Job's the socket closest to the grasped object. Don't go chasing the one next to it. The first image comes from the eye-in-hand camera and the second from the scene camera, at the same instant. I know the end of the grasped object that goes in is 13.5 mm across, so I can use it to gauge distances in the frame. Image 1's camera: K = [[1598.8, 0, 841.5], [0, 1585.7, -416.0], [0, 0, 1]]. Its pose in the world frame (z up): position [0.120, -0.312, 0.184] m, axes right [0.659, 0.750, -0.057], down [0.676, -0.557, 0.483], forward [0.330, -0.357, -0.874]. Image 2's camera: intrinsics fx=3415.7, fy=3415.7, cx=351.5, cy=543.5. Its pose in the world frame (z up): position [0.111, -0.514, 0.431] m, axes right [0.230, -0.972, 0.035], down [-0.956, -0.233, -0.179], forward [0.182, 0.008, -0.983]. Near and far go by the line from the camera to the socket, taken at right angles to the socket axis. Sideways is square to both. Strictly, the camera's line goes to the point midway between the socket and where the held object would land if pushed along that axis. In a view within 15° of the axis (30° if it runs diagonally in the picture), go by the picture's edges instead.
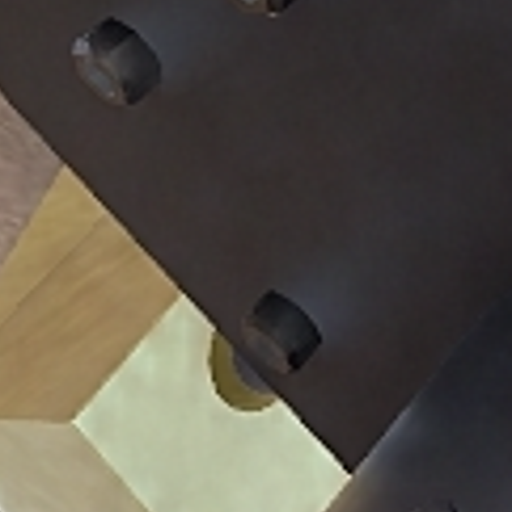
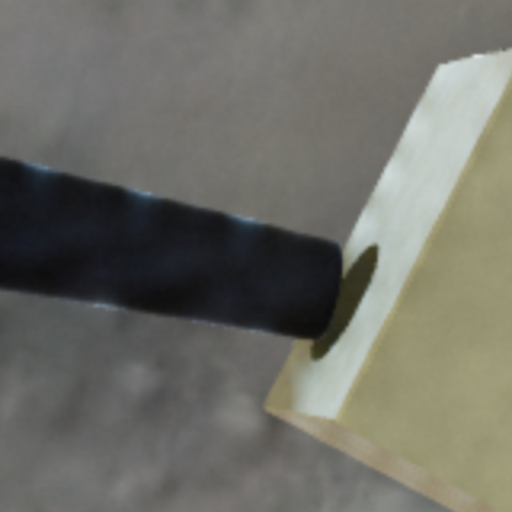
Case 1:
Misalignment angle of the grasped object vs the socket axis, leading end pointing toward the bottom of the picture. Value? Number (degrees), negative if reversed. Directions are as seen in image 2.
-17
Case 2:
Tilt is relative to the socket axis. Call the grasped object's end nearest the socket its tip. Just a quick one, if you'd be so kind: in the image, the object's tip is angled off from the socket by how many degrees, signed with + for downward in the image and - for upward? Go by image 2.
-17°
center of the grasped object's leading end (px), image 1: (270, 348)
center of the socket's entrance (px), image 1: (259, 348)
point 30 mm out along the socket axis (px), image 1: (408, 349)
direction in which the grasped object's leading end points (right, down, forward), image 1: [-0.67, 0.50, 0.55]
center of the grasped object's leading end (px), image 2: (331, 292)
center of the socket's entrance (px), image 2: (344, 302)
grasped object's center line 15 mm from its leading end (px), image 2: (204, 266)
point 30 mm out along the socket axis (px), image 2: (116, 177)
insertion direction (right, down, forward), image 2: [0.86, 0.45, 0.25]
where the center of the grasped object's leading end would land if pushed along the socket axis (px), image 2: (345, 300)
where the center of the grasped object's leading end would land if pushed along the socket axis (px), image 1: (262, 348)
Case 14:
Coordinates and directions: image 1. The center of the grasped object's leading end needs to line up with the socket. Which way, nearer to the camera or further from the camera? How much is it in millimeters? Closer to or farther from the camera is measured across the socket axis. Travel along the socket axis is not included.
0.4 mm nearer
